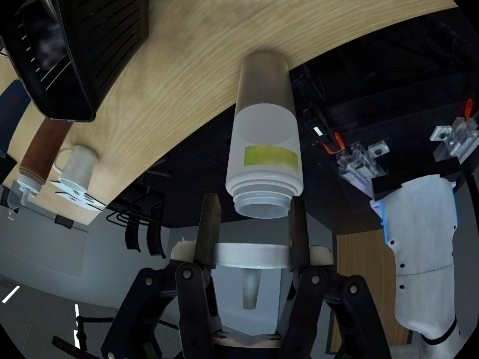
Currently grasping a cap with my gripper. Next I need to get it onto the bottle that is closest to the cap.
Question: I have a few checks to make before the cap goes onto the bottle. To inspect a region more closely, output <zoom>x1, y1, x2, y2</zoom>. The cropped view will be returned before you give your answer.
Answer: <zoom>150, 140, 340, 330</zoom>
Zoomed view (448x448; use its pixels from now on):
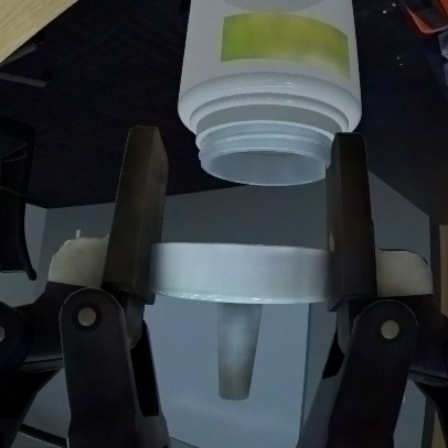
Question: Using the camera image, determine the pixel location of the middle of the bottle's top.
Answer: [267, 170]
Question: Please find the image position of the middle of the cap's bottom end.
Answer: [242, 250]
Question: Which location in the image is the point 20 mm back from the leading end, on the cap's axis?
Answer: [237, 339]
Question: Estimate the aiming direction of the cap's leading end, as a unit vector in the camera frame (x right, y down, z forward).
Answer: [0.06, -0.92, 0.40]
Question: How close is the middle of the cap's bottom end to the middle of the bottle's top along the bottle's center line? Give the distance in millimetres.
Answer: 21.7 mm
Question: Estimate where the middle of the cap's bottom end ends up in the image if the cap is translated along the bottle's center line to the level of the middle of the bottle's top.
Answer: [248, 158]
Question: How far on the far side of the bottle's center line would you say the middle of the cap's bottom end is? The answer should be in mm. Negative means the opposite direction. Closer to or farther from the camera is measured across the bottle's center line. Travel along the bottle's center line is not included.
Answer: -9.5
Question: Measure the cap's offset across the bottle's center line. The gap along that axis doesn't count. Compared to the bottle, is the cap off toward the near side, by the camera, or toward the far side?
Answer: Toward the near side, 9.5 mm.
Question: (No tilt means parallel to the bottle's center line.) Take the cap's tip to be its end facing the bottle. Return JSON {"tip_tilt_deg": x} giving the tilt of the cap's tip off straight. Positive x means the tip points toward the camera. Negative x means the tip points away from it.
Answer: {"tip_tilt_deg": 2}
